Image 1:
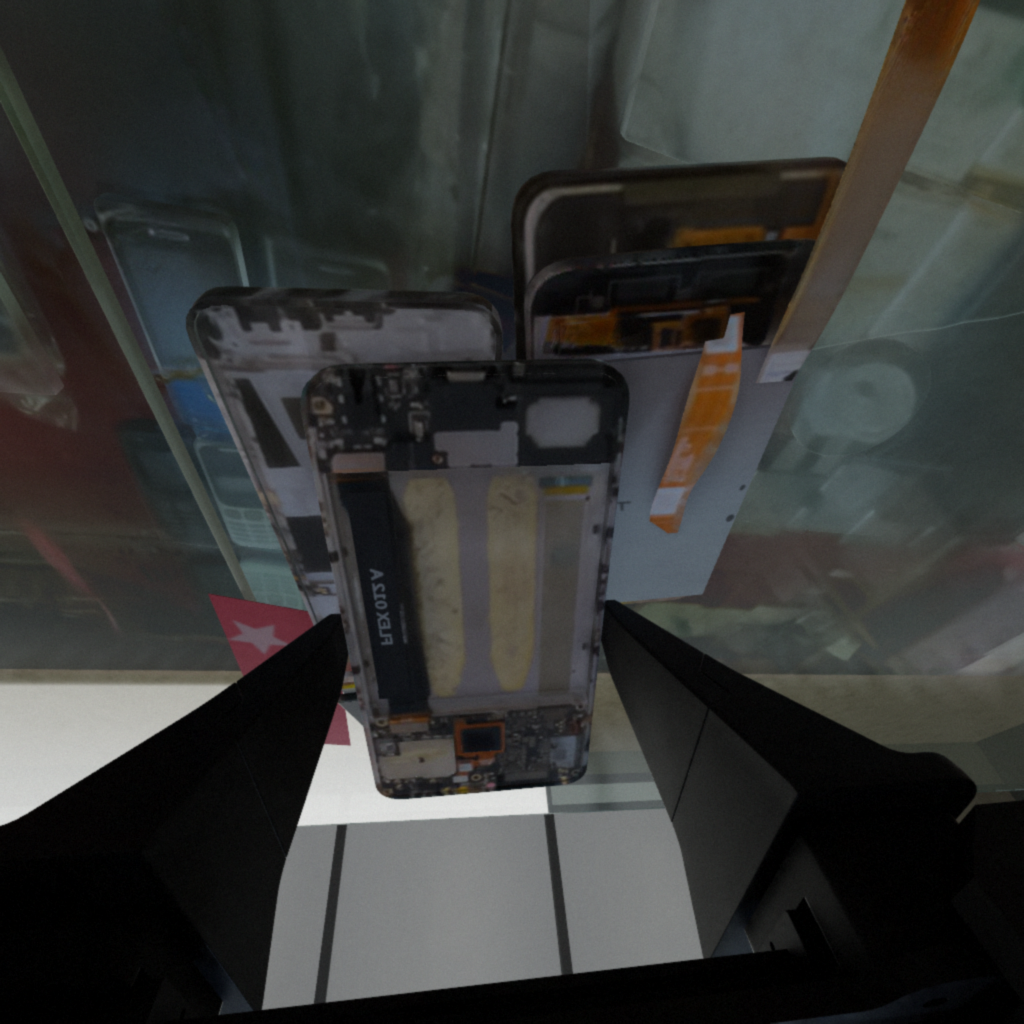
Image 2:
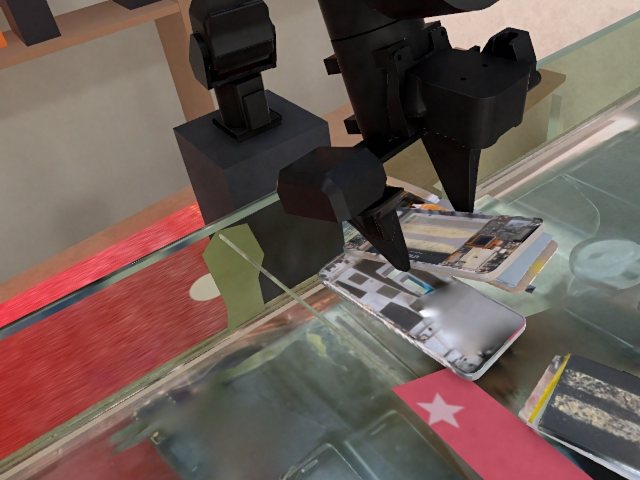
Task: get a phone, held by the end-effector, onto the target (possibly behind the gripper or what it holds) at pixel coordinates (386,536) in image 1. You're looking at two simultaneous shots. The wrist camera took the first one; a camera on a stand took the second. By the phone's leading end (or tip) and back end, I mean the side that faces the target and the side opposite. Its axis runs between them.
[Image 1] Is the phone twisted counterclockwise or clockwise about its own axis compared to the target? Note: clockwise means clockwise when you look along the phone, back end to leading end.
Counterclockwise

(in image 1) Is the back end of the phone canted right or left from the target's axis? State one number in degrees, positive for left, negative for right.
+2

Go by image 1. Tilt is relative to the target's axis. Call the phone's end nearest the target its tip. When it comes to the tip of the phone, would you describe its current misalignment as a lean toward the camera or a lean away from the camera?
Away

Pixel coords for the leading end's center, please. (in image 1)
x=476, y=617

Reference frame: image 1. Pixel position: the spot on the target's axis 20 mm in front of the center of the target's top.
x=380, y=590

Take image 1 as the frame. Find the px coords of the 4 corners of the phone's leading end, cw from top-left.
x=296, y=362, x=625, y=357, x=581, y=766, x=381, y=784

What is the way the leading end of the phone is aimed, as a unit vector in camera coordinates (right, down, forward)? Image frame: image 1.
[-0.10, -0.48, 0.87]

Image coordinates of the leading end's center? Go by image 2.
x=435, y=242

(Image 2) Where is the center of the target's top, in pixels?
x=413, y=294

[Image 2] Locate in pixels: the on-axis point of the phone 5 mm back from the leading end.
x=433, y=236

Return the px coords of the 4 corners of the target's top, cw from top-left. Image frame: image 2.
x=311, y=273, x=370, y=231, x=533, y=318, x=473, y=380

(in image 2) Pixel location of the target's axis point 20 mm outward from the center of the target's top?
x=413, y=274

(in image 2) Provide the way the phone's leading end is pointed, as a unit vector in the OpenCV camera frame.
[0.35, 0.85, 0.39]

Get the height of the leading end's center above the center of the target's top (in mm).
31.2

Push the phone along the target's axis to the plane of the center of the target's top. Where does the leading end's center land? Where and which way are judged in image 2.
x=435, y=273

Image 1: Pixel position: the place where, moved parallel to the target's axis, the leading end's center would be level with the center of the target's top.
x=473, y=531

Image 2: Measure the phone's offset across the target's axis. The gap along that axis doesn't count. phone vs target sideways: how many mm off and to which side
16.3 mm, right

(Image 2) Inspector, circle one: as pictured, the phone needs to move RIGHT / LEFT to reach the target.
Left

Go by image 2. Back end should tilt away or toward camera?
toward
